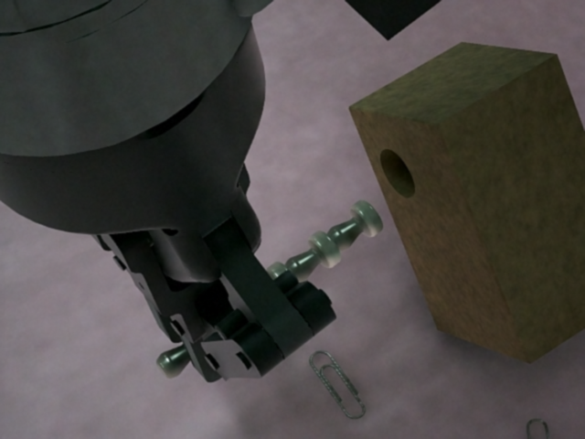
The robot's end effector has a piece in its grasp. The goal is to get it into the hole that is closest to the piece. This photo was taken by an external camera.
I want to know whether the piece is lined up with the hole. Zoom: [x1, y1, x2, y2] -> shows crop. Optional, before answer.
[270, 100, 520, 350]
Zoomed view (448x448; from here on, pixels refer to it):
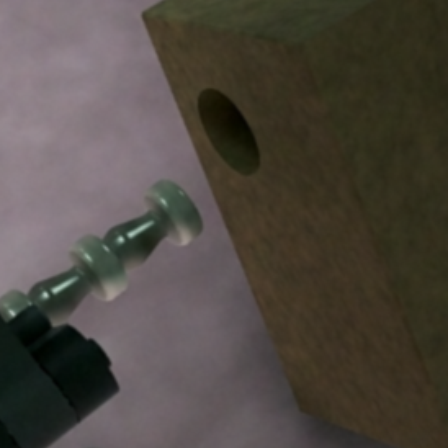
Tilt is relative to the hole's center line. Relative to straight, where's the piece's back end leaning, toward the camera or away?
It's leaning away from the camera.
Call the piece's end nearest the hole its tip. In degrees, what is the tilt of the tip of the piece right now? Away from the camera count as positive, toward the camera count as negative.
-6°
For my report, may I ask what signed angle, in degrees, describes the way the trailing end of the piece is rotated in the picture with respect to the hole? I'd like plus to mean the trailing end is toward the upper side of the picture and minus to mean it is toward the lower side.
-6°
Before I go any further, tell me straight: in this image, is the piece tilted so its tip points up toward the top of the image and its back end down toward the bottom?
Yes
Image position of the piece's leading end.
(184, 203)
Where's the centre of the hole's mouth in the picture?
(228, 132)
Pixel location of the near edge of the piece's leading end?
(193, 199)
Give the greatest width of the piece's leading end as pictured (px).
67 px
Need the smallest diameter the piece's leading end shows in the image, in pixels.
19 px
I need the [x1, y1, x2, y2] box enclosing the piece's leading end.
[163, 176, 206, 231]
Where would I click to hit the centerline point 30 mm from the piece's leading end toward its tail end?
(47, 305)
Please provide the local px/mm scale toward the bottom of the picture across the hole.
5.8
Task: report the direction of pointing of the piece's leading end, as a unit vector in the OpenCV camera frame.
[0.78, -0.57, 0.24]
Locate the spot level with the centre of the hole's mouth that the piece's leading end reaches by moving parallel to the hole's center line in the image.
(247, 165)
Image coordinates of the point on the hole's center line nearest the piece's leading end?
(165, 169)
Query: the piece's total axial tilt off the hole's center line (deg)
8 degrees
